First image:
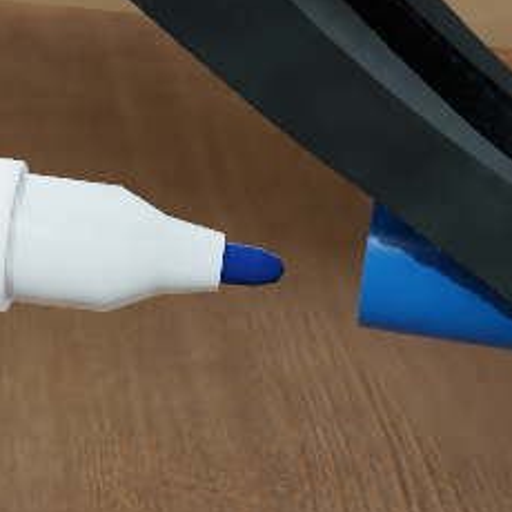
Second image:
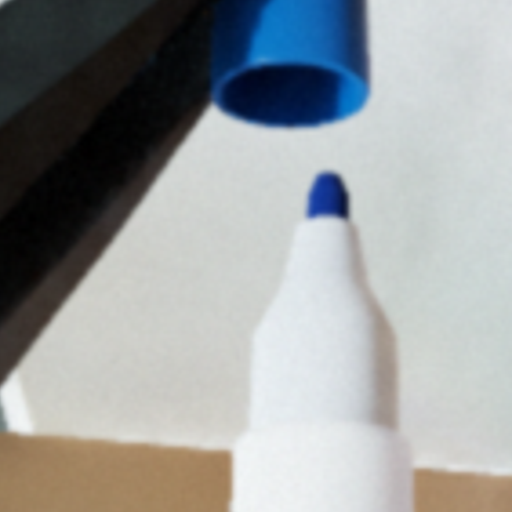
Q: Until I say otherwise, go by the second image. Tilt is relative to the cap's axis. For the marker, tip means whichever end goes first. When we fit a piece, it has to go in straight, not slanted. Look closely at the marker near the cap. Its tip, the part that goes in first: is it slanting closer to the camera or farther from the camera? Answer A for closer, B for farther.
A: B

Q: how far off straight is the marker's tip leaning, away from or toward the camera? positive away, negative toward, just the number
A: +8°

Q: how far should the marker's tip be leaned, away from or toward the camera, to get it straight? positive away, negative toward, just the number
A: -8°

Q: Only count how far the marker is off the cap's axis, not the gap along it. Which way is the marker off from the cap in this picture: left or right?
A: right

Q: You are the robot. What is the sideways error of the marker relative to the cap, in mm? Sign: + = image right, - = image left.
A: +4 mm

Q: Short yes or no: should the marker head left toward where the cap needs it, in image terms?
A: Yes
